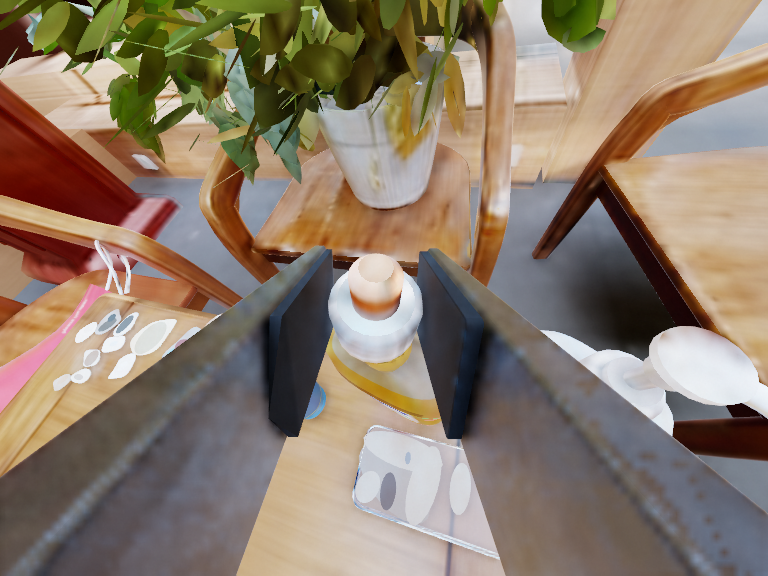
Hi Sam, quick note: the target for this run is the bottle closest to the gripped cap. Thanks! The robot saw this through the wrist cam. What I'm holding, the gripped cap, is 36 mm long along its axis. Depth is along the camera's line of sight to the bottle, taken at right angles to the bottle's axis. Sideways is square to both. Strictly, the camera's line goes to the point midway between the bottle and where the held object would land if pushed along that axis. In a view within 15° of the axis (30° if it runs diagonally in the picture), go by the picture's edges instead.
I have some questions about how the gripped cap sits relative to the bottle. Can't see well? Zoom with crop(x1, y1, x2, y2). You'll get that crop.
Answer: crop(300, 260, 450, 410)
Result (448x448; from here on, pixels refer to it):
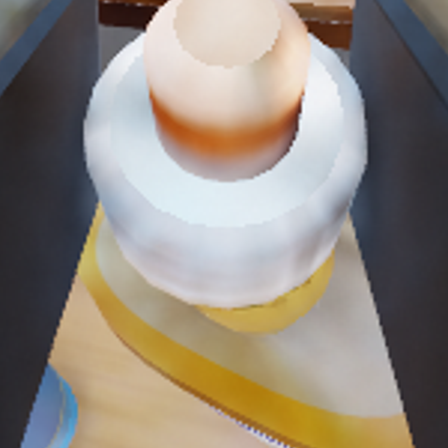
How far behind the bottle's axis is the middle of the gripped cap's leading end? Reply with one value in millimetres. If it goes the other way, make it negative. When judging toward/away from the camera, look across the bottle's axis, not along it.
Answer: -0.4
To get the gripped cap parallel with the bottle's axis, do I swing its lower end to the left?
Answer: No
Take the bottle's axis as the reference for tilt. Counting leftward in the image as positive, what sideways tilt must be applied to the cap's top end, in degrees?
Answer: 10°
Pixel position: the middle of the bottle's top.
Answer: (242, 222)
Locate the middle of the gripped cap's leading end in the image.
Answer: (227, 186)
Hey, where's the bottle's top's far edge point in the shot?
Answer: (208, 152)
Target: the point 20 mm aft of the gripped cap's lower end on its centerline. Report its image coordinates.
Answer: (227, 111)
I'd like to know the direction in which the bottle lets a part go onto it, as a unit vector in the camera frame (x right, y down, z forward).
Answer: [0.15, 0.49, 0.86]
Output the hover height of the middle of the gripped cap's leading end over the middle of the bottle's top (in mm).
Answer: 14.6
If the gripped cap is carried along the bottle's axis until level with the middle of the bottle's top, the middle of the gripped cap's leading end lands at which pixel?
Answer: (245, 223)
